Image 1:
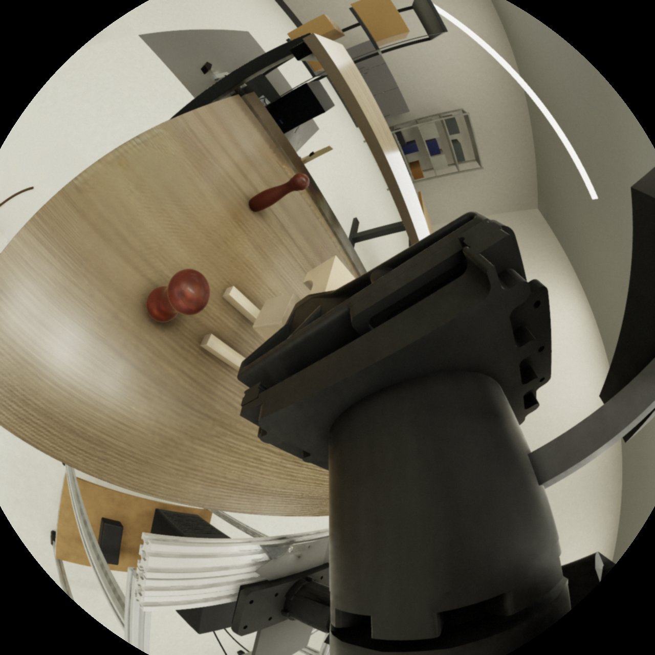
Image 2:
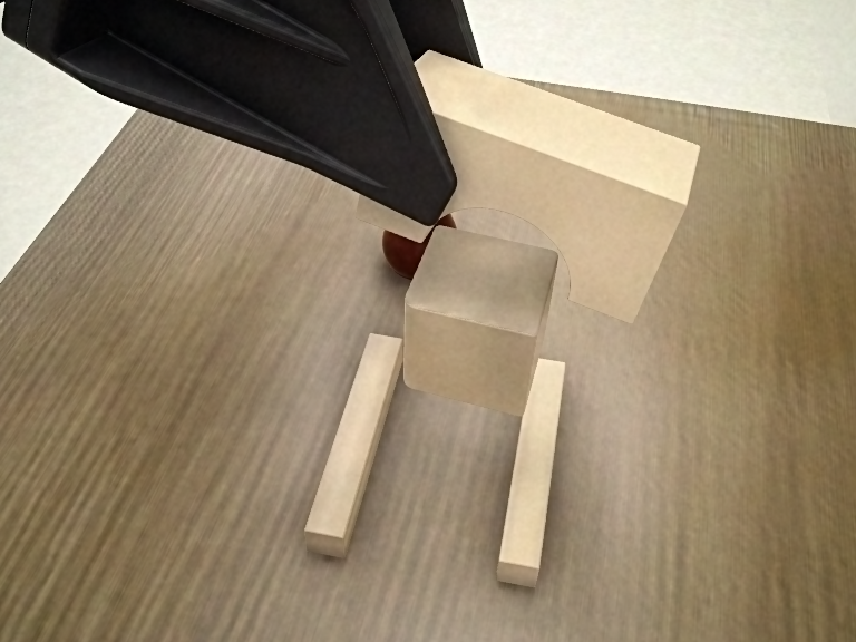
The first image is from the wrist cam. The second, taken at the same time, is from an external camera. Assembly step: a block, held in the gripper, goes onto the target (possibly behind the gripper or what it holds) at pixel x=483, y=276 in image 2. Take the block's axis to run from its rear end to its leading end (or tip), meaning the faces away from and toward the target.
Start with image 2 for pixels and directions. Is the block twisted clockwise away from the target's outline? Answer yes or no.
Yes
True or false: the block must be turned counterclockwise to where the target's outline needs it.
True
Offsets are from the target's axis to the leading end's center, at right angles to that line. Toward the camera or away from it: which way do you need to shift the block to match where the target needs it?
Toward
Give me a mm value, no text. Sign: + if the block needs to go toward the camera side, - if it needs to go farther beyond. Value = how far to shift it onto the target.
1.5
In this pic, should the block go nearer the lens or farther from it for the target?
Nearer
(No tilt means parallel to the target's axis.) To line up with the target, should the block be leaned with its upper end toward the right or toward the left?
Its upper end should be leaned toward the left.
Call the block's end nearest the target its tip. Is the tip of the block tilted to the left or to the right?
The tip is tilted to the left.
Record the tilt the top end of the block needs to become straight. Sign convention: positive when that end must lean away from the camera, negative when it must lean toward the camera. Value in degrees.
-11°
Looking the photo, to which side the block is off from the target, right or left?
Right
